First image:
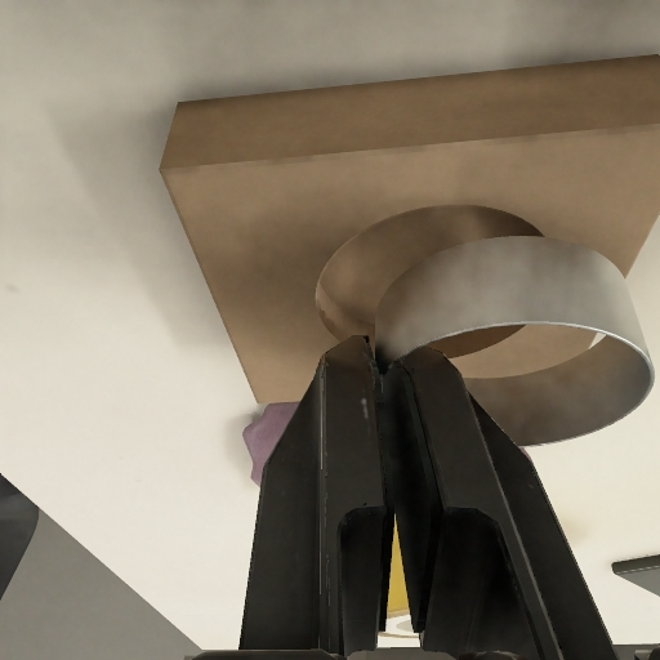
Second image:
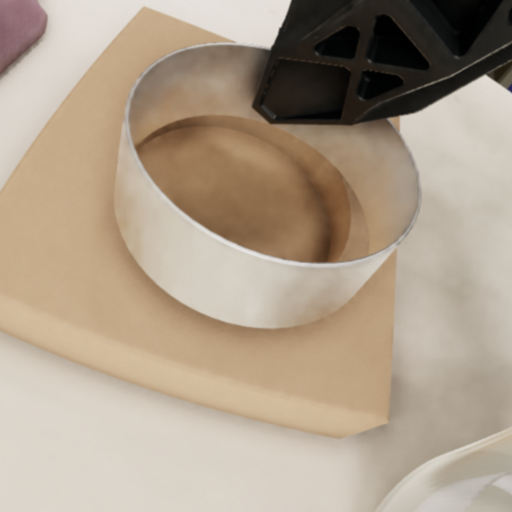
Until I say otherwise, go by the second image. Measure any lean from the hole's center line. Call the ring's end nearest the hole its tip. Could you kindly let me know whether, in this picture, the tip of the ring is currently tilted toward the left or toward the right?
The tip is tilted toward the right.
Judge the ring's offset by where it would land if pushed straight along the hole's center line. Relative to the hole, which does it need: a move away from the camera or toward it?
away
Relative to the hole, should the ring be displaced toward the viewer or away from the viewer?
Away from the viewer
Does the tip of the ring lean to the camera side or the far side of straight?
It leans to the camera side, by 5°.
